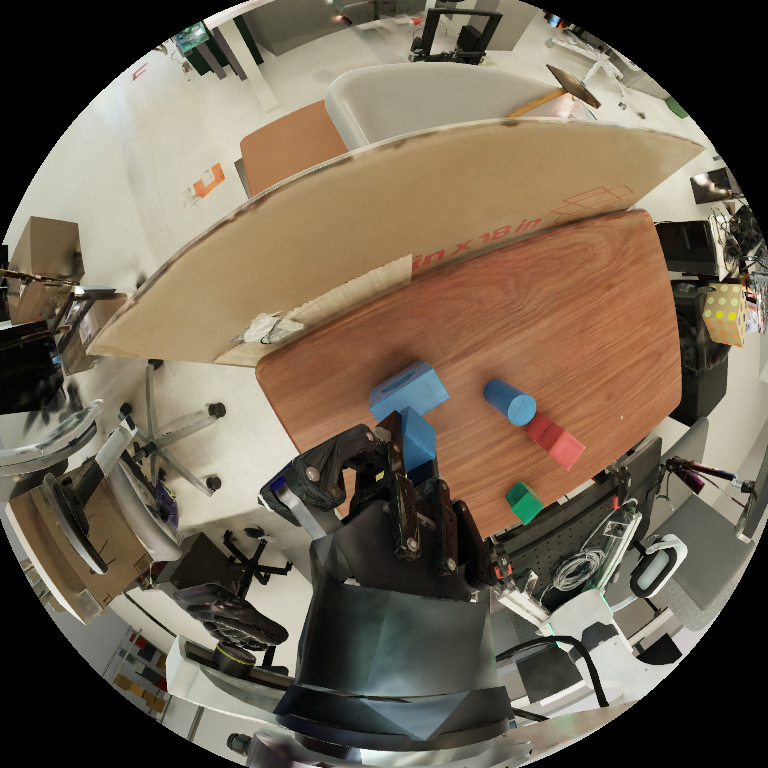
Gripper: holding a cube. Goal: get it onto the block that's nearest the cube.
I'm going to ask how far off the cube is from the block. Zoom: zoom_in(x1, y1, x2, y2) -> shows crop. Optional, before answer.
zoom_in(310, 330, 480, 500)
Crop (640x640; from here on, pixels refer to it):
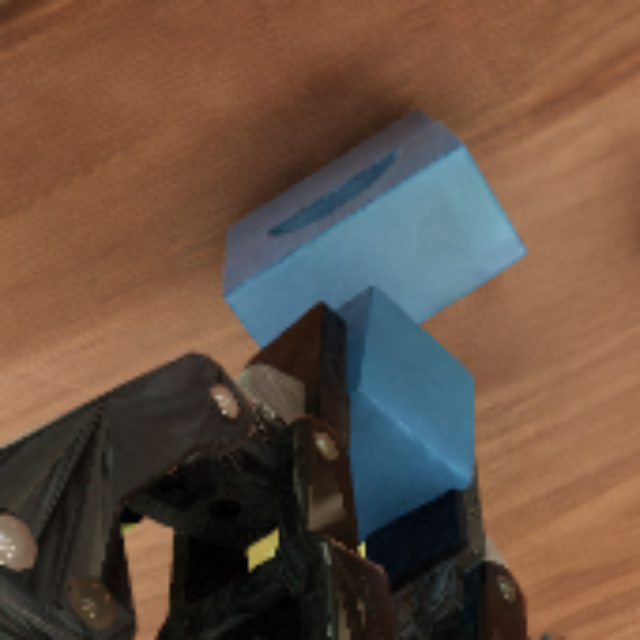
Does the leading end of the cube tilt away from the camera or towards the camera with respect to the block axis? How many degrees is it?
14° towards
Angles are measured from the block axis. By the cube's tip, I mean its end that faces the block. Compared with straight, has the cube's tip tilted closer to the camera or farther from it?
Closer to the camera.
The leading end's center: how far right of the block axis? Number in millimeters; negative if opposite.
-7.5
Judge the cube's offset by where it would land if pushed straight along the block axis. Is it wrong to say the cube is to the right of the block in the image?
Yes
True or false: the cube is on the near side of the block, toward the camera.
False
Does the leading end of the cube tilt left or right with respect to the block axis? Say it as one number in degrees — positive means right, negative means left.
16
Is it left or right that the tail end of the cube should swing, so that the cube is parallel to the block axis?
Right
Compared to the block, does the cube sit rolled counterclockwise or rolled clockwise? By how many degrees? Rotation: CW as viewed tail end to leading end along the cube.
12° counterclockwise
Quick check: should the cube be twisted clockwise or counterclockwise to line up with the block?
clockwise
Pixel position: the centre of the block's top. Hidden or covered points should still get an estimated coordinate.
[378, 276]
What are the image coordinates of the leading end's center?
[369, 368]
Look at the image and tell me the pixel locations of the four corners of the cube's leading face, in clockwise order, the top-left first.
[263, 360], [373, 281], [476, 375], [365, 445]
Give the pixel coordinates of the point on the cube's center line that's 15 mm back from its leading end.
[361, 422]
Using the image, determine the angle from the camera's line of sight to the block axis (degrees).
19
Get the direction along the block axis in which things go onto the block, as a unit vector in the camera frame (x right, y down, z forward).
[-0.03, -0.24, 0.97]
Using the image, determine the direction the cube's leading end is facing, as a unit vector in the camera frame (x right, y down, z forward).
[0.16, -0.52, 0.84]
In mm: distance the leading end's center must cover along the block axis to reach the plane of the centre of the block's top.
25.7 mm
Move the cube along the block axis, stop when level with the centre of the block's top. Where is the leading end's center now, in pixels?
[356, 321]
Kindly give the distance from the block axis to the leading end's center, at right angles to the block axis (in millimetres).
11.2
